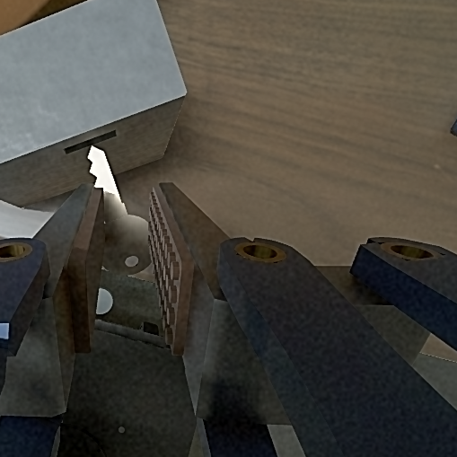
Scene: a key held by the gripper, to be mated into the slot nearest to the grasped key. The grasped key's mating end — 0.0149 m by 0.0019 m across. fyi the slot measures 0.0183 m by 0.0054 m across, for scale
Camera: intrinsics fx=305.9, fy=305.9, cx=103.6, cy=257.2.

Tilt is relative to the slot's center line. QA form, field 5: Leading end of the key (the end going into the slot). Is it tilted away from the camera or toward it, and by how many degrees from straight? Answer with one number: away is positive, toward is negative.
-8°
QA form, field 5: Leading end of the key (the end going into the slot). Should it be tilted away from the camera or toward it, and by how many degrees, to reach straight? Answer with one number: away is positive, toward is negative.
8°
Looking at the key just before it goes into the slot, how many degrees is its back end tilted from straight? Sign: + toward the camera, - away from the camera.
-8°
